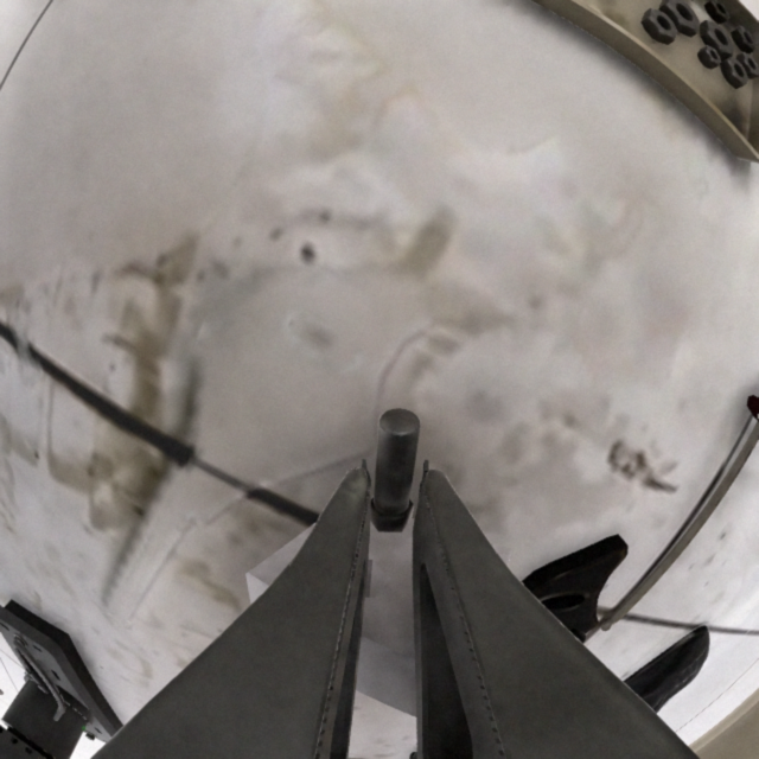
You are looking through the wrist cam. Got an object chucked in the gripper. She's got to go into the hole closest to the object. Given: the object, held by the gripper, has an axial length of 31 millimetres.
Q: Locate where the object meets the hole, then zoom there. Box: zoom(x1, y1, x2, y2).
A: zoom(260, 330, 540, 610)
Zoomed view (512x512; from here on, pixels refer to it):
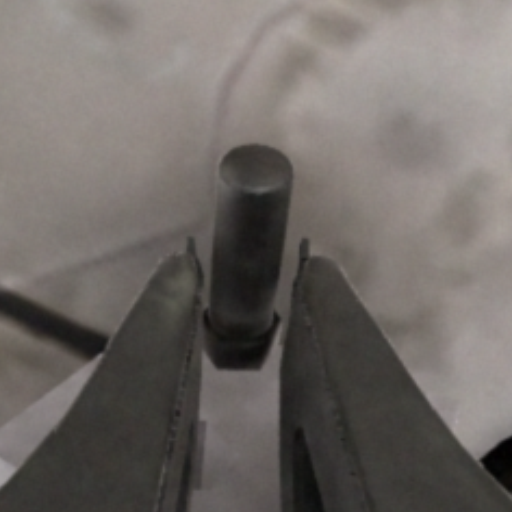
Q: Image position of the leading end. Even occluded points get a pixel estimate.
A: [237, 344]
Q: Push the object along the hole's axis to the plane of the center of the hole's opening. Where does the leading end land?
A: [227, 435]
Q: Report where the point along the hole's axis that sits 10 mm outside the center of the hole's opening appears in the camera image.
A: [180, 399]
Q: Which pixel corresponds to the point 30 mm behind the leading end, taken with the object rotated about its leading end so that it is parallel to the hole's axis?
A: [258, 135]
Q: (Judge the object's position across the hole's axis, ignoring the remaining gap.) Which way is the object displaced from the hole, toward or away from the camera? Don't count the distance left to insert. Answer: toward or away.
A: away
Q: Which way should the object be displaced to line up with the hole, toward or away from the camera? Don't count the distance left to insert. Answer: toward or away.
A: toward
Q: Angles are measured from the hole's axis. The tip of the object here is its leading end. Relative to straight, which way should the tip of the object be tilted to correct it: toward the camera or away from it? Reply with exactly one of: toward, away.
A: toward
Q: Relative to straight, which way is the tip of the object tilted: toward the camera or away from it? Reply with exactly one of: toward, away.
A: away
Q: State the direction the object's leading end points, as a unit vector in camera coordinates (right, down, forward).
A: [-0.05, 0.84, 0.54]
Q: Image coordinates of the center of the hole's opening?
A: [177, 451]
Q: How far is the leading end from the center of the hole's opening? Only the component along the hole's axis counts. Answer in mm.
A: 17 mm
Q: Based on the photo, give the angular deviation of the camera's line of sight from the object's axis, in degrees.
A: 37 degrees
